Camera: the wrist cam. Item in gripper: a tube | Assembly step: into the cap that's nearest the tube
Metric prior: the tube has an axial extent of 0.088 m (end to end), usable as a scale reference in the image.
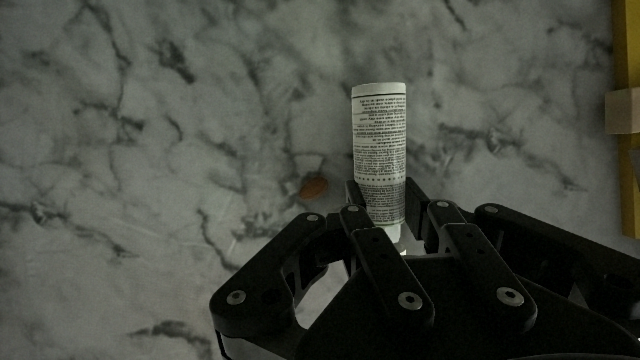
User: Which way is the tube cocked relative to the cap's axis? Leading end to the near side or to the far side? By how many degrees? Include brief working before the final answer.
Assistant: If it were straight, the tube would be seen about 73° from end-on
It's seen about 66° from end-on
Its rear end leans 73 - 66 = 7° to the near side, so its leading end points to the far side
Final answer: Far side, 7 deg
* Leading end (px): (380, 236)
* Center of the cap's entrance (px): (381, 246)
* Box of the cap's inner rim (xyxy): [360, 240, 402, 254]
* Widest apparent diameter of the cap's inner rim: 42 px
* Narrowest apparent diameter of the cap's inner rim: 13 px
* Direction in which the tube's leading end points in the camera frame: [0.06, 0.97, 0.22]
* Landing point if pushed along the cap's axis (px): (380, 246)
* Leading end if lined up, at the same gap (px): (381, 236)
